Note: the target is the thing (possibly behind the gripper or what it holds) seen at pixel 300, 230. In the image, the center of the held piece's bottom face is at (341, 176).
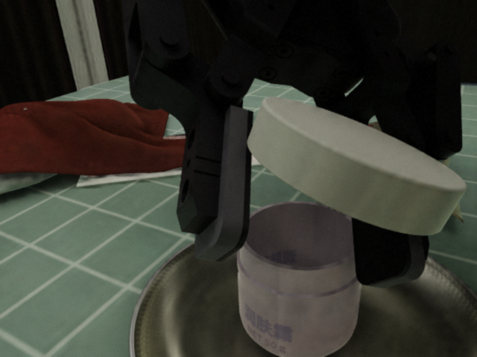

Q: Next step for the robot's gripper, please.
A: Tilt the held piece's upper end 21 degrees left and 9 degrees closer to the camera, pivoting on its lower end. Shift the held piece 11.6 mm left and 28.6 mm farther from the camera. Then push it straight on.
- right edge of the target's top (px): (364, 235)
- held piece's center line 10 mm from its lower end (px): (358, 142)
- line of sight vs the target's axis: 56 degrees
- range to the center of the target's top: 15.2 cm
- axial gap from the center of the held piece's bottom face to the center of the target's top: 37.1 mm
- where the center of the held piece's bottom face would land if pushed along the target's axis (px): (332, 286)
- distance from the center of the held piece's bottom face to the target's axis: 30.9 mm
